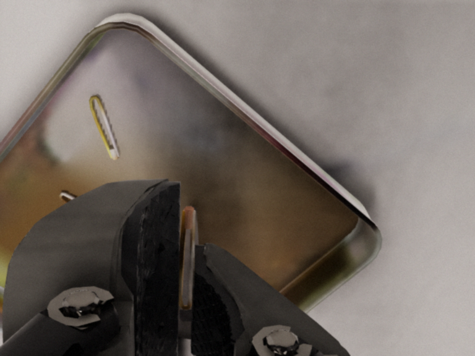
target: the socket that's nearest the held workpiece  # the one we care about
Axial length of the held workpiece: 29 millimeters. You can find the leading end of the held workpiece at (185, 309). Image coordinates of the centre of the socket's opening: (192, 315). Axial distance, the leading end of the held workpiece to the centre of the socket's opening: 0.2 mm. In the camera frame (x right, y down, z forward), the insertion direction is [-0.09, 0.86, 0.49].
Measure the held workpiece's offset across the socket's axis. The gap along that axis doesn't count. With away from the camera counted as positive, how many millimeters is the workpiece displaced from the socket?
1.7 mm
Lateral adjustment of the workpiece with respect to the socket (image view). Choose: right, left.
Right
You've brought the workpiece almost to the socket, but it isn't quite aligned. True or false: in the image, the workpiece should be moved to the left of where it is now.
False
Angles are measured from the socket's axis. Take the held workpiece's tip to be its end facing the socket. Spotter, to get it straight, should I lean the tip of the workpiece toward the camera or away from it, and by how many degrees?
Away from the camera, 8°
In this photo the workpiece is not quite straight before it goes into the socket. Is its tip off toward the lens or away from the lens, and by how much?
Toward the lens, 8°
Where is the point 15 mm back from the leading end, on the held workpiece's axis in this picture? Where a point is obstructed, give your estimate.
(187, 259)
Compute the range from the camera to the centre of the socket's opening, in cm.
13.7 cm
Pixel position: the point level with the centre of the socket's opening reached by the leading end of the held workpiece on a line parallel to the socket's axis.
(185, 310)
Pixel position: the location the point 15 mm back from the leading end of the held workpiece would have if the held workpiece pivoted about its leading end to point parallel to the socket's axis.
(187, 264)
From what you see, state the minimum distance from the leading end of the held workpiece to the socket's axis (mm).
2.5
